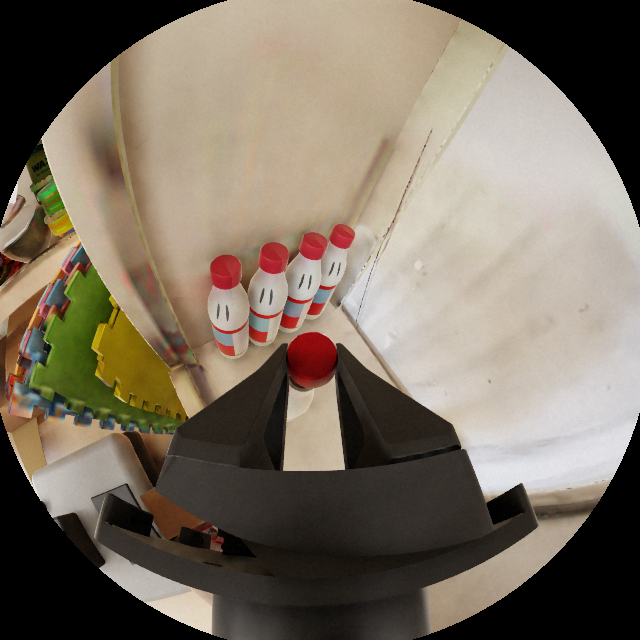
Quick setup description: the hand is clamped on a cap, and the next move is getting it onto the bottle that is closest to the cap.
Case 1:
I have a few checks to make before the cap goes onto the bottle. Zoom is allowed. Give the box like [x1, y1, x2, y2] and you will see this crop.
[250, 320, 350, 420]
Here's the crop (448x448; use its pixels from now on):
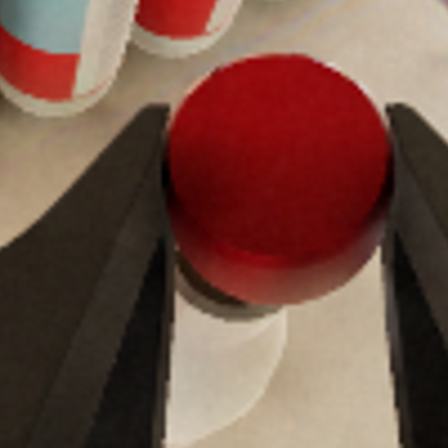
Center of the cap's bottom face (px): [278, 199]
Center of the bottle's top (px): [235, 245]
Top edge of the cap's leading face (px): [279, 100]
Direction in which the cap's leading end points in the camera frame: [-0.03, 0.52, 0.85]
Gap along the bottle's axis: 0.024 m
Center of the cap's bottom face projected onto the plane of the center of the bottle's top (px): [234, 256]
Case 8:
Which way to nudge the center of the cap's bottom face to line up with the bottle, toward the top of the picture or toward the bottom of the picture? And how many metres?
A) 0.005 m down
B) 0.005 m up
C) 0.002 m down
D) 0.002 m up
D
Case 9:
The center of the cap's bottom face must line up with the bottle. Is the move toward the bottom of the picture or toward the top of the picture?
Up
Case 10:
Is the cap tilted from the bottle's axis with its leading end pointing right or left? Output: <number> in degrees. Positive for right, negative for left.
15
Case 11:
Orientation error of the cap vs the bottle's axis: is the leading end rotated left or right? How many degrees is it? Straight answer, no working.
Right, 15°
